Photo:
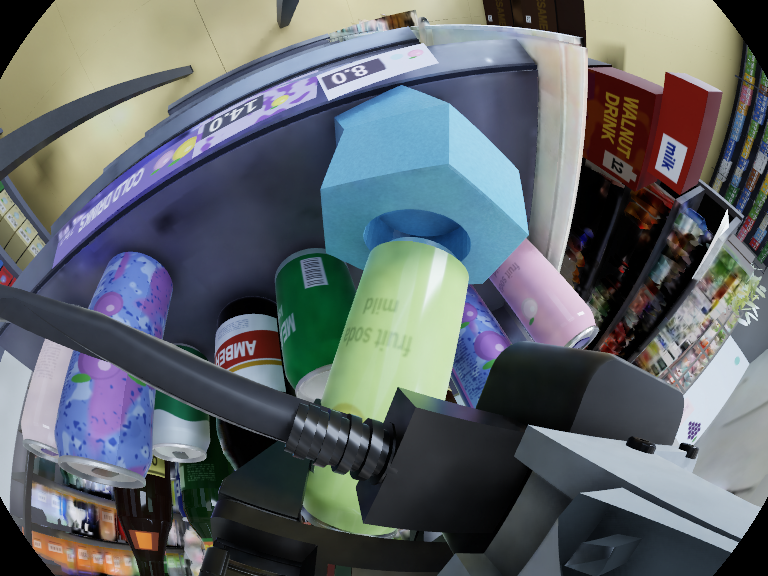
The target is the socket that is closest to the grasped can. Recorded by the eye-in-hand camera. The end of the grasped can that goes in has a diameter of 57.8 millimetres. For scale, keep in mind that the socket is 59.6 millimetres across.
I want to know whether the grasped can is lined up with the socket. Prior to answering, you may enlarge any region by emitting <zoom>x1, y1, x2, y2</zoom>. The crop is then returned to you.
<zoom>240, 80, 680, 520</zoom>
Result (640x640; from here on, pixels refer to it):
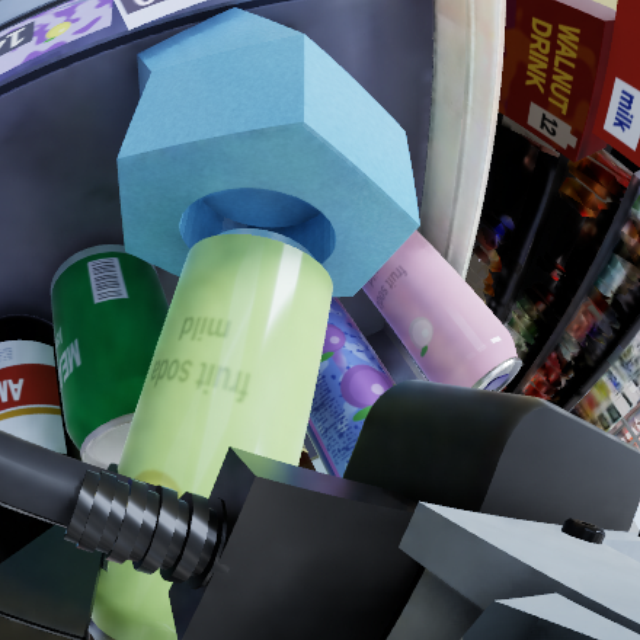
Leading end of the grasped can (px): [263, 261]
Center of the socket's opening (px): [257, 238]
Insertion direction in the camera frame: [0.15, -0.90, 0.41]
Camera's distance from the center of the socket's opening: 16.7 cm
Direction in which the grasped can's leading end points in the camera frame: [0.26, -0.88, 0.40]
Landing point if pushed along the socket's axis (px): [263, 254]
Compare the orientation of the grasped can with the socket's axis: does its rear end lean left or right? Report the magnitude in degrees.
Left, 7 deg
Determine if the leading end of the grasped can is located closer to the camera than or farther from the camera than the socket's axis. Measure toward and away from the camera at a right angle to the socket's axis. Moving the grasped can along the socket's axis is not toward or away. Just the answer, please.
Farther
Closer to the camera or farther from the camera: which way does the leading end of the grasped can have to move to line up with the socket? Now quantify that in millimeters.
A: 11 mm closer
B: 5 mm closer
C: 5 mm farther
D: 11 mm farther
A
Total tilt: 7 deg
